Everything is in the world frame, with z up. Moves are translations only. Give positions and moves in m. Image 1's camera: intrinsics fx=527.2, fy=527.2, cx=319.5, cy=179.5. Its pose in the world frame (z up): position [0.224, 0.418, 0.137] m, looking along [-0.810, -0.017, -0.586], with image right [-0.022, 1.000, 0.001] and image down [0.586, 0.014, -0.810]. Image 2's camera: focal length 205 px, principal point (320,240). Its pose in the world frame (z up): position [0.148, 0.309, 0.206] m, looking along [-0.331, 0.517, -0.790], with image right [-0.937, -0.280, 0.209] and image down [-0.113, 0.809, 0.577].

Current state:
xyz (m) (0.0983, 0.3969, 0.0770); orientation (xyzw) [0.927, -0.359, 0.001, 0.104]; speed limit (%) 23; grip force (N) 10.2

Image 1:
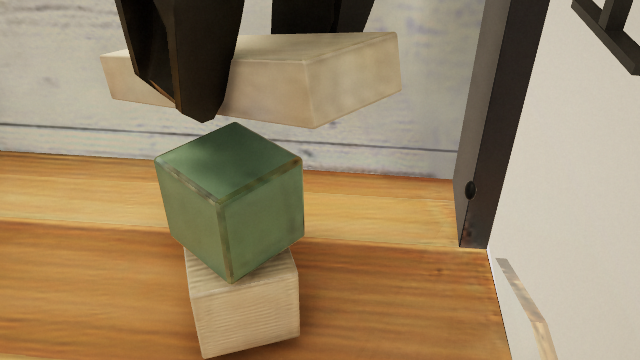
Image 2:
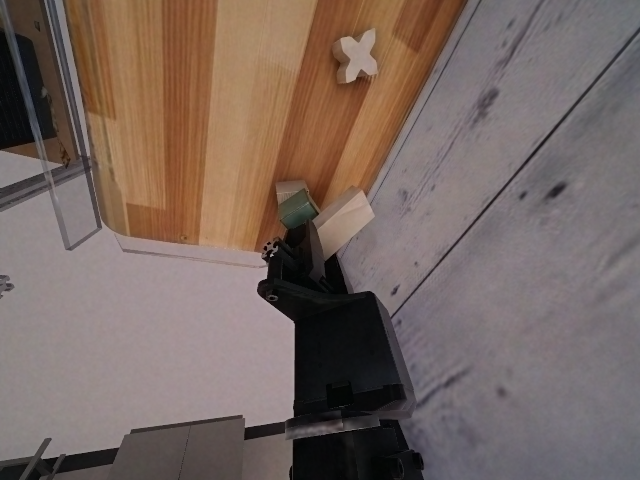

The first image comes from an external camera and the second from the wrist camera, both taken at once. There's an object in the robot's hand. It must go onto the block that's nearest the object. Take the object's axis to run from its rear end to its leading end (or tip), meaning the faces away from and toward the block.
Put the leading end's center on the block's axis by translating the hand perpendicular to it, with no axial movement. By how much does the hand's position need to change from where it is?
(0.0109, -0.0017, 0.0000)
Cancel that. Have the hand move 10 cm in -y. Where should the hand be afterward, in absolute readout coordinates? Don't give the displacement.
(0.0983, 0.2969, 0.0770)
